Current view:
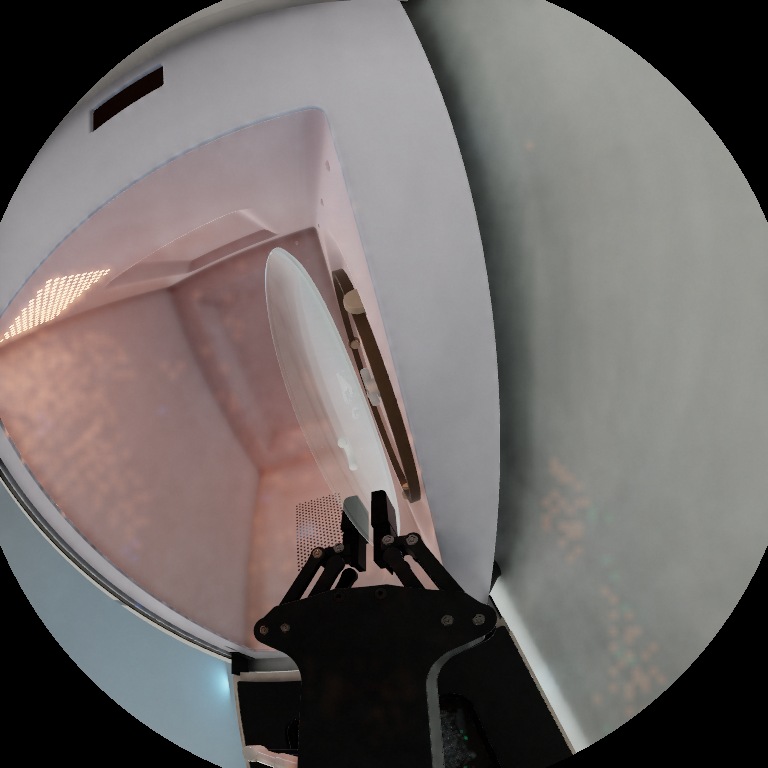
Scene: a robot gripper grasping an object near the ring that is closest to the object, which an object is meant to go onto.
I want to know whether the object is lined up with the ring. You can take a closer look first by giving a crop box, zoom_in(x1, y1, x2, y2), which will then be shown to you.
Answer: zoom_in(60, 210, 530, 680)
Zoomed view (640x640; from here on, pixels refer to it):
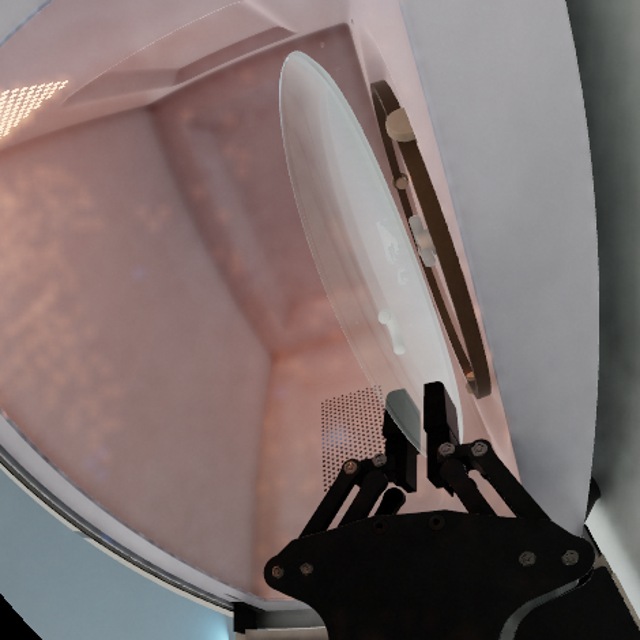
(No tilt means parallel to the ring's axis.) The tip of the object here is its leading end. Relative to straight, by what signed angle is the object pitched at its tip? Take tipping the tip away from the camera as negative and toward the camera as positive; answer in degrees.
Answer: +6°
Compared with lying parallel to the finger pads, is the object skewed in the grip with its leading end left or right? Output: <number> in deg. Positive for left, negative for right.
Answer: -81
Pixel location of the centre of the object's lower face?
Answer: (399, 249)
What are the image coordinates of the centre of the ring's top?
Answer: (419, 242)
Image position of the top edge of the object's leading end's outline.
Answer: (340, 86)
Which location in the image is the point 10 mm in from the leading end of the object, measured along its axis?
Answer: (383, 255)
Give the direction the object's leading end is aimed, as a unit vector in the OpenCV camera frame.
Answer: [0.93, -0.36, 0.01]
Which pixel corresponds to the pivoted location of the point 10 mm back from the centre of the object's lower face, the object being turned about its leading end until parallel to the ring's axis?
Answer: (383, 254)
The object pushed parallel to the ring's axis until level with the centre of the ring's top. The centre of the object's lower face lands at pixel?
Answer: (419, 242)
